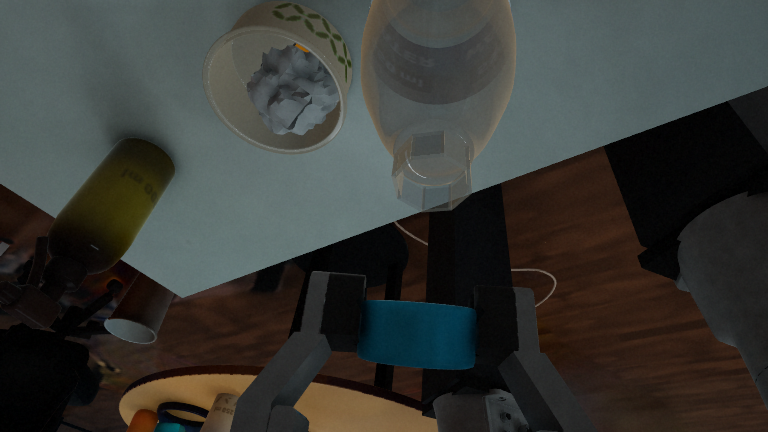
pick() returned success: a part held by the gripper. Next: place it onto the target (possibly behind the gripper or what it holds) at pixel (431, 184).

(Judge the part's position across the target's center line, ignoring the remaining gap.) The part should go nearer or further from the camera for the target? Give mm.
Nearer, 10.1 mm.

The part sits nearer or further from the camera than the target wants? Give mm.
Further, 10.1 mm.

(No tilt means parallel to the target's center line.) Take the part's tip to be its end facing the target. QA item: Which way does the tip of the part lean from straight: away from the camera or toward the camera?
The tip leans 29° toward the camera.

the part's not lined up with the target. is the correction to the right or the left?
to the right

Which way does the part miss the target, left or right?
left

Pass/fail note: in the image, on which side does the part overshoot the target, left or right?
Left
